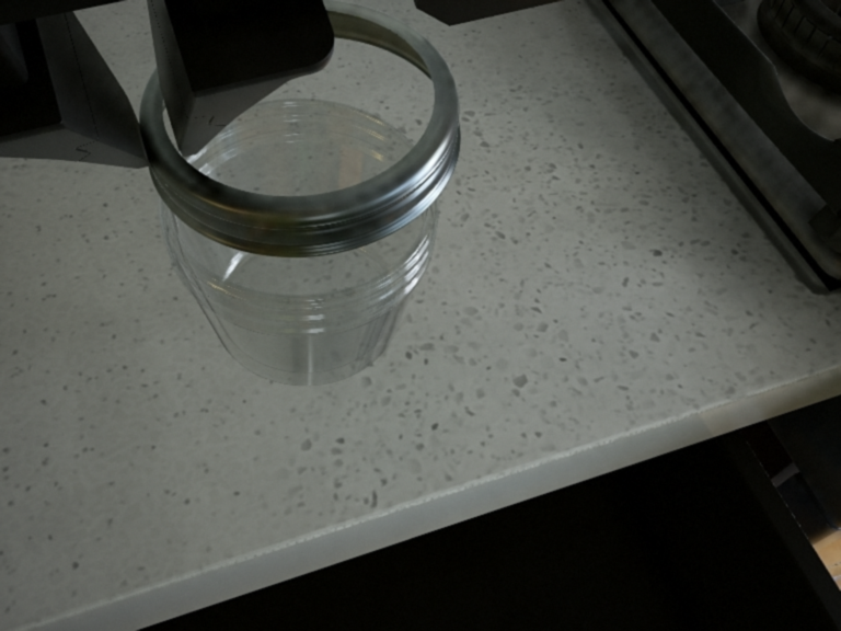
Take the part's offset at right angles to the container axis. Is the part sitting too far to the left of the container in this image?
No

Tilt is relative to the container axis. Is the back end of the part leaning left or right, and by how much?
Left, 4°

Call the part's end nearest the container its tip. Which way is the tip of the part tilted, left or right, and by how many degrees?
Right, 4 degrees

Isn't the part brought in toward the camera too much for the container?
No

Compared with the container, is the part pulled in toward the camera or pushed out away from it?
Pushed out

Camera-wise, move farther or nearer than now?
Nearer
